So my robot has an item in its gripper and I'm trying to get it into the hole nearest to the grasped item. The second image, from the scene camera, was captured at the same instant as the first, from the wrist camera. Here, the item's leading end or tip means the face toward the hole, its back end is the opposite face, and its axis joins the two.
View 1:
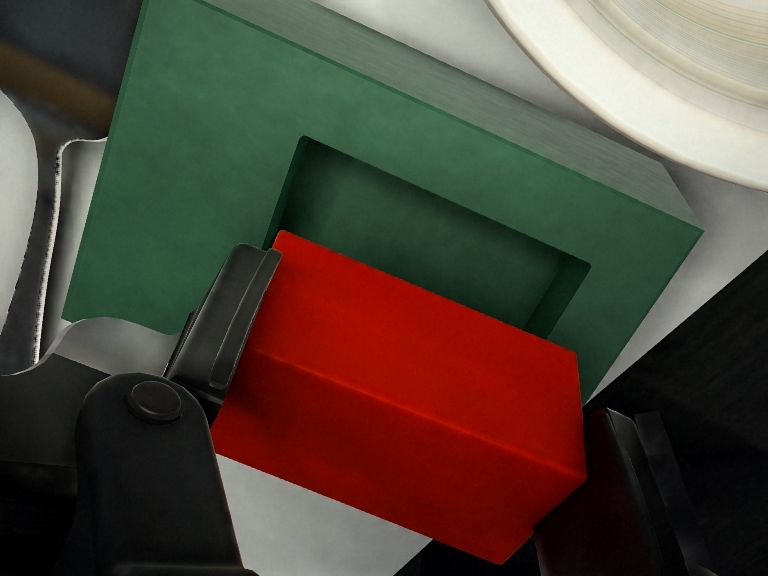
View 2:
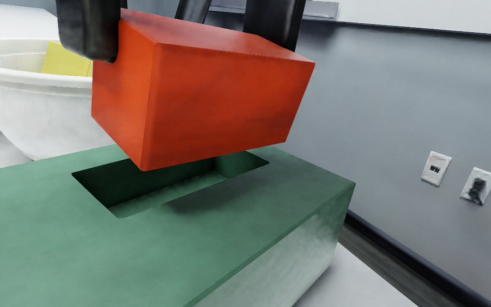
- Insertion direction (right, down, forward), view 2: [-0.11, 0.90, 0.41]

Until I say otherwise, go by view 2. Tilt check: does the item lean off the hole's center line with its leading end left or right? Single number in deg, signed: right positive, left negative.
-10

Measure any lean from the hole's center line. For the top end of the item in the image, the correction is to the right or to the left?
left
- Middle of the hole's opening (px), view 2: (182, 167)
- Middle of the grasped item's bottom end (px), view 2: (202, 132)

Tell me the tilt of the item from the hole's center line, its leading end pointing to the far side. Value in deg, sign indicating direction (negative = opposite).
7
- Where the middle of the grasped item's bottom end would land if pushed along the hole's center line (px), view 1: (409, 303)
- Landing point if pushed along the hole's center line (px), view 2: (200, 174)
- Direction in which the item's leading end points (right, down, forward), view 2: [-0.30, 0.83, 0.48]

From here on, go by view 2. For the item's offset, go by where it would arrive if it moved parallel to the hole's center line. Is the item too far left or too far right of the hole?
right
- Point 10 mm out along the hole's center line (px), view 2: (183, 141)

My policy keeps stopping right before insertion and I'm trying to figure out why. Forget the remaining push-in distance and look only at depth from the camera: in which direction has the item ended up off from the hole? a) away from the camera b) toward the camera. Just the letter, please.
b
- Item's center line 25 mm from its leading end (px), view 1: (382, 446)

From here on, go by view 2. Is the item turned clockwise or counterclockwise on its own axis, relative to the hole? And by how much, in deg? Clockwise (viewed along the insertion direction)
Clockwise, 1 degree
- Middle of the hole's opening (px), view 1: (414, 270)
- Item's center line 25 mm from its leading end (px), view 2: (222, 55)
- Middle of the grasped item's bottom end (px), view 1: (401, 342)
